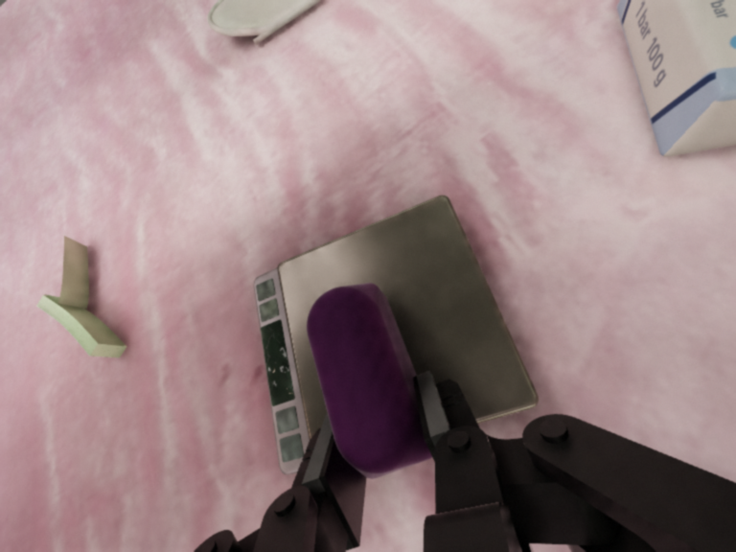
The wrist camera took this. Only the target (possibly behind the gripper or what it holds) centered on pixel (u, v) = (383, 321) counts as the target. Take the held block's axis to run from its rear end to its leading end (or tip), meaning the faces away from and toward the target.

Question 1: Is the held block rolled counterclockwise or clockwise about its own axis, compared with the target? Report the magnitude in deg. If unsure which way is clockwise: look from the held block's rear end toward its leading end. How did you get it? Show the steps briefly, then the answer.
Across its leading end, its midline runs from [355, 302] to [408, 457]
Matched to the target, that would run from [359, 300] to [404, 458]
So it's rolled about 3° counterclockwise
So: 3° counterclockwise
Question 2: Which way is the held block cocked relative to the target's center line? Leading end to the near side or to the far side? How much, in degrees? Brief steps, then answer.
If it were straight, the held block would be seen about 16° from end-on
It's seen about 12° from end-on
Its rear end leans 16 - 12 = 4° to the near side, so its leading end points to the far side
So: 4° to the far side
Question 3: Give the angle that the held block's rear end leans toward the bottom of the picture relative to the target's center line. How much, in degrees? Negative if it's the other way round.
-1
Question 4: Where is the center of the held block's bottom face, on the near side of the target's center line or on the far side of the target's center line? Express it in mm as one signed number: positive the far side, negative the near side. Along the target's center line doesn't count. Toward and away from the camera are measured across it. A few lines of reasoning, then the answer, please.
Leading end at [379, 372], target at [383, 321]
Gap along the axis ≈ 6.0 mm
Pushed straight on, it lands at [383, 373]
Its miss has a component of 15.4 px to the near side
Scale that way ≈ 2.22 px/mm
Offset = 15.4 / 2.22 = 6.9 mm
So: -6.9
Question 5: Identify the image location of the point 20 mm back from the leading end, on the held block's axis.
[367, 371]
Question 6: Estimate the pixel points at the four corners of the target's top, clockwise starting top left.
[274, 263], [446, 190], [546, 408], [312, 471]
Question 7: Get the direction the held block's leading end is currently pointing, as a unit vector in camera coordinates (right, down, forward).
[0.25, 0.30, 0.92]
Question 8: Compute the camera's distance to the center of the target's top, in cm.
14.3 cm
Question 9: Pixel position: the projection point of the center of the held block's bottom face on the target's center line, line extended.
[380, 319]
